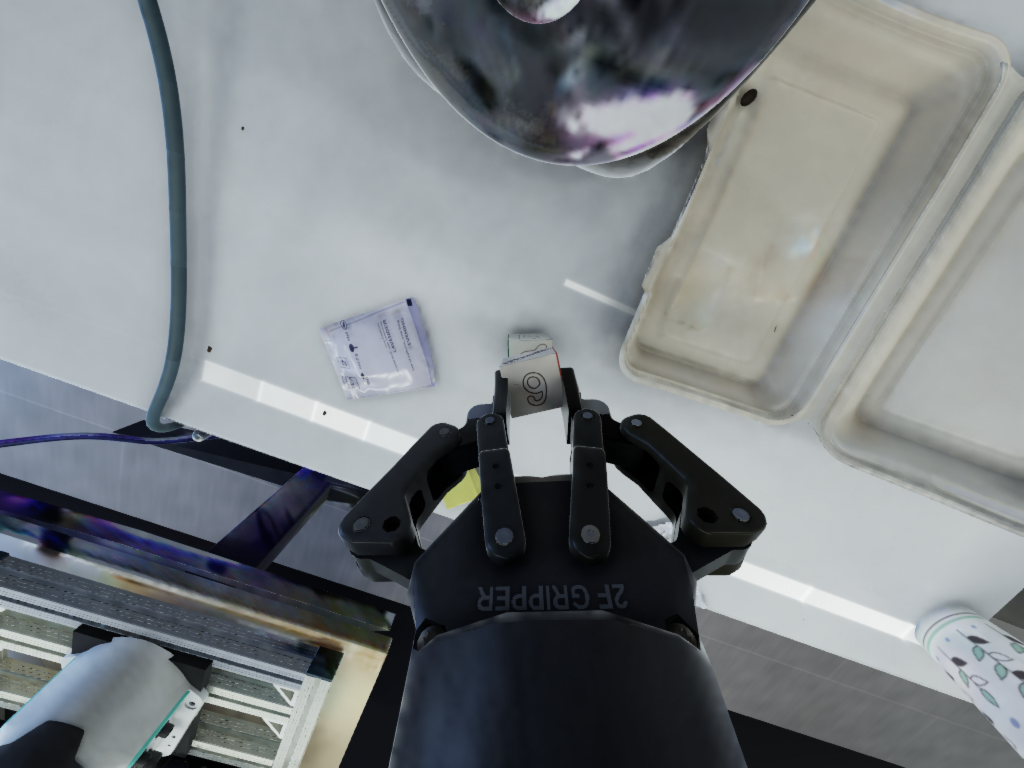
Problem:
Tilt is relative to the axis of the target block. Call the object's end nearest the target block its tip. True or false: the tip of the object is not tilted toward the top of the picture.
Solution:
True
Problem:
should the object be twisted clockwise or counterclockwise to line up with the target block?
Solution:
clockwise
